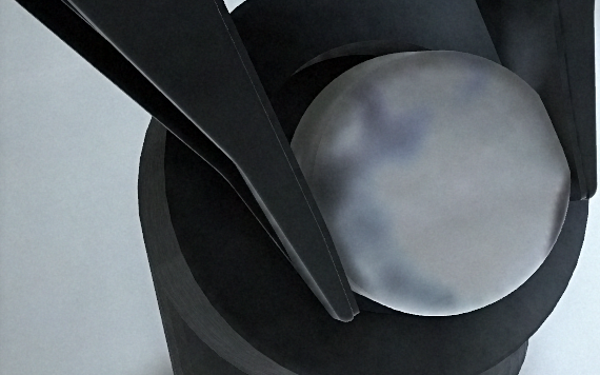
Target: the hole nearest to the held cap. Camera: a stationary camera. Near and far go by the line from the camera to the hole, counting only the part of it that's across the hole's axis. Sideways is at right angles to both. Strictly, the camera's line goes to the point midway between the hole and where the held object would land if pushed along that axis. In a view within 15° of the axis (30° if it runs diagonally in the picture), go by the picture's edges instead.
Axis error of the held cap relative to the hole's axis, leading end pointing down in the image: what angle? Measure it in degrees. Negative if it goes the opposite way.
-11

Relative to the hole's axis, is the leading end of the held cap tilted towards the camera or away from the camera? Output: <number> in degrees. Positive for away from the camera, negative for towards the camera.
+8

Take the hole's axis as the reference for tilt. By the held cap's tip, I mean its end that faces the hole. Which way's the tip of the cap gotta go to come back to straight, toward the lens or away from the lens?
Toward
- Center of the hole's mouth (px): (392, 175)
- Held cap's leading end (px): (414, 178)
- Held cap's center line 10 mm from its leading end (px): (432, 183)
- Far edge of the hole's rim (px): (507, 118)
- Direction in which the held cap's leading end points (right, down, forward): [-0.44, -0.12, 0.89]
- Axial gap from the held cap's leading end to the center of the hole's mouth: 8.8 mm
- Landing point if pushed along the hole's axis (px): (397, 186)
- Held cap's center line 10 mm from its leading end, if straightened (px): (435, 168)
